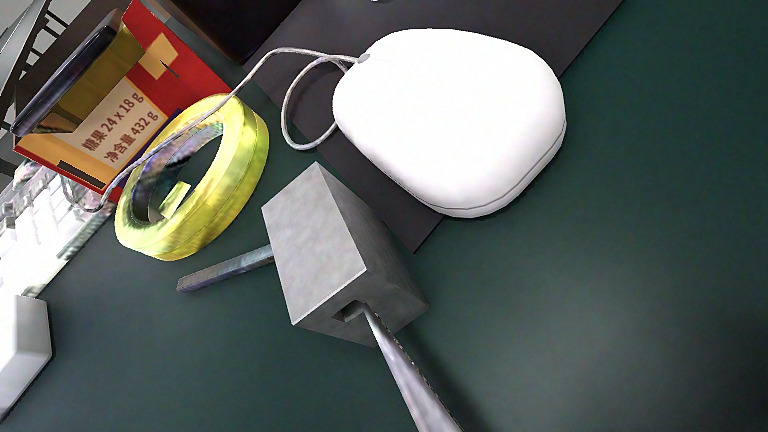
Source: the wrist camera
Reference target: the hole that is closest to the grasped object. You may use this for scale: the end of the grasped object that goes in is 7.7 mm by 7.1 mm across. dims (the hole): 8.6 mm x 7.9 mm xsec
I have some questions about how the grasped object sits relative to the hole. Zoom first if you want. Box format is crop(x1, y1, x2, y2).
crop(300, 260, 470, 430)
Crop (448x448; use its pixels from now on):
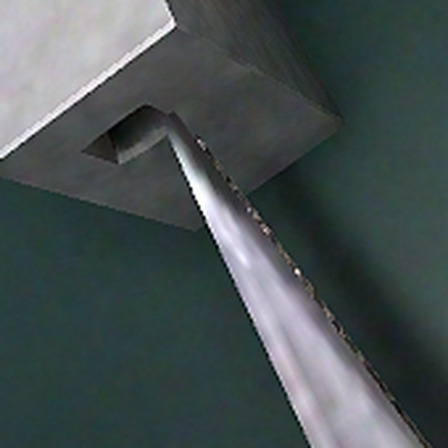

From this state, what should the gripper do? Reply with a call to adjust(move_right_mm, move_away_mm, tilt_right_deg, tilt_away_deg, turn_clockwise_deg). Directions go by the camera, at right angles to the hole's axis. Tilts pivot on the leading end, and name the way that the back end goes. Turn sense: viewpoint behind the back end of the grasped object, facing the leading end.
adjust(-4.7, 0.7, -6, 6, -12)

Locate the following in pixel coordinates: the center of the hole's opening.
[133, 136]

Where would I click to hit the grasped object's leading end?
[181, 128]

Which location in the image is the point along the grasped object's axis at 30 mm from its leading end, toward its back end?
[346, 405]

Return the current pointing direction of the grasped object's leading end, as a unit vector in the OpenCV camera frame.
[-0.47, -0.56, 0.68]

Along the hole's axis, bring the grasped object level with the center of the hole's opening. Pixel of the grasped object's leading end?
[174, 113]

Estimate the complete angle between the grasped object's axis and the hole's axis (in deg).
8.2°
